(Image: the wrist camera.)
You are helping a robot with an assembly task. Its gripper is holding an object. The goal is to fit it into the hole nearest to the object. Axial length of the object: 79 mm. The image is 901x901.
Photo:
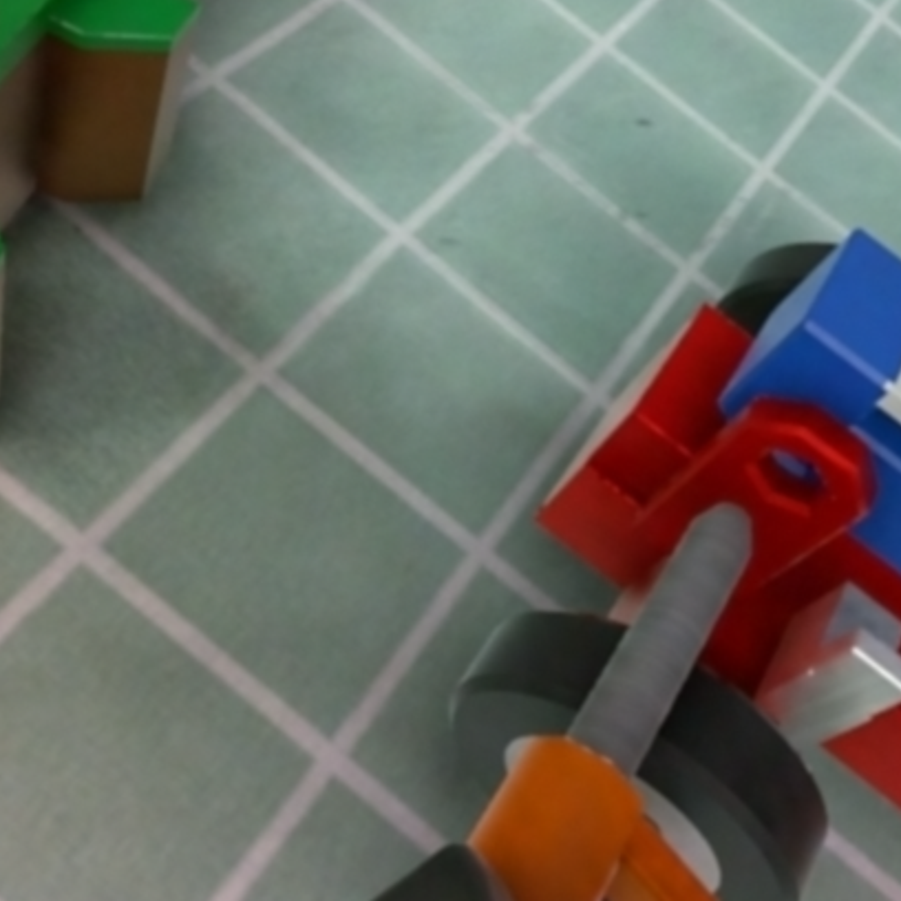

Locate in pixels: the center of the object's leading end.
(734, 514)
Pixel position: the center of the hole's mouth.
(788, 482)
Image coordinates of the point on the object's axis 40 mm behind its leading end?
(573, 801)
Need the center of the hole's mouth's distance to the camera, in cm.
15.9 cm
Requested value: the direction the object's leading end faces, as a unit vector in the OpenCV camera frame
[0.47, -0.55, 0.69]
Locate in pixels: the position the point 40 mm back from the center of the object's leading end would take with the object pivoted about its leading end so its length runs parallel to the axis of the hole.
(574, 806)
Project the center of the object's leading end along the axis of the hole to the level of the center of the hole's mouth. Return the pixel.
(754, 478)
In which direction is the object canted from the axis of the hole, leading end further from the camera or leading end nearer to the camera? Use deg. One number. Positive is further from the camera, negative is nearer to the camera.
1
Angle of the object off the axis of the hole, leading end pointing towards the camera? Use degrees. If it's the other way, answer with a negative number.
-1
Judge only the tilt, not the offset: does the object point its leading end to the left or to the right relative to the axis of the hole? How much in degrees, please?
0°
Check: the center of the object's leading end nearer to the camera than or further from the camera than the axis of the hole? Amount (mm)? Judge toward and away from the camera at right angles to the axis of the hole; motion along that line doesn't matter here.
further, 2.9 mm
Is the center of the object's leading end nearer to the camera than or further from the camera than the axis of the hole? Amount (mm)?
further, 2.9 mm
